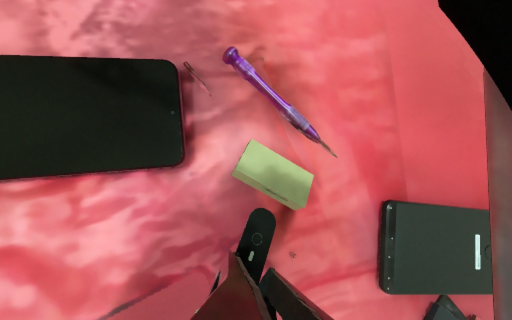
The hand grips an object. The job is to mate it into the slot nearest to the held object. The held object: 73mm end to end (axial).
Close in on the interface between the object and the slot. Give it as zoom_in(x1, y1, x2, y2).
zoom_in(190, 160, 320, 290)
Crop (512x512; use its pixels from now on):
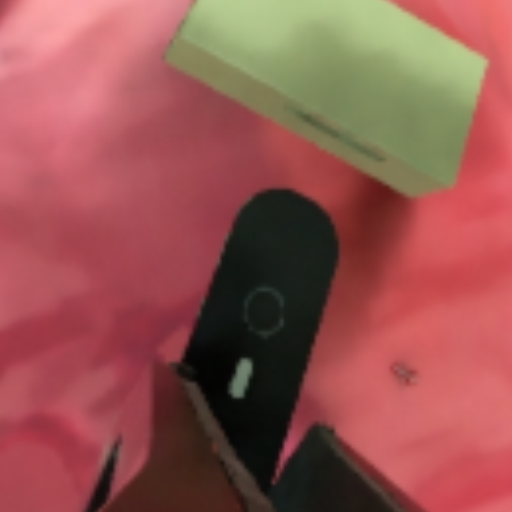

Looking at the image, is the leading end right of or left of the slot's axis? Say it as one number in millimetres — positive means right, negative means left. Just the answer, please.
-1.5

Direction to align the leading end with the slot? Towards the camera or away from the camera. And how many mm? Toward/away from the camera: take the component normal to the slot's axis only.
towards, 1.3 mm

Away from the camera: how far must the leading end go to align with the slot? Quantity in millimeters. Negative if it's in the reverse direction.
-1.3

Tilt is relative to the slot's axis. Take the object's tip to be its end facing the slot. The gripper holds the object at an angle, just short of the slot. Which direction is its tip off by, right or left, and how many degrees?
Left, 2 degrees

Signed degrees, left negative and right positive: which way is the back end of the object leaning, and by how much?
+2°

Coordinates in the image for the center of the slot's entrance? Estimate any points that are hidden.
x=335, y=134

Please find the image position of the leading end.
x=301, y=194

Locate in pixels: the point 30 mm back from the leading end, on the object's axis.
x=231, y=403

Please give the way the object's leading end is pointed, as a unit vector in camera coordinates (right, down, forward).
[0.34, -0.81, 0.48]

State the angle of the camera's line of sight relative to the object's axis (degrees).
75°

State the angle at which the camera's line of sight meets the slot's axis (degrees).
68°

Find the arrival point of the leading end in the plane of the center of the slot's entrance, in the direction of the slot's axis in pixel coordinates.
x=325, y=133

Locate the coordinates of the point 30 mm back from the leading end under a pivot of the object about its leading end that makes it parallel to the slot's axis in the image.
x=223, y=400
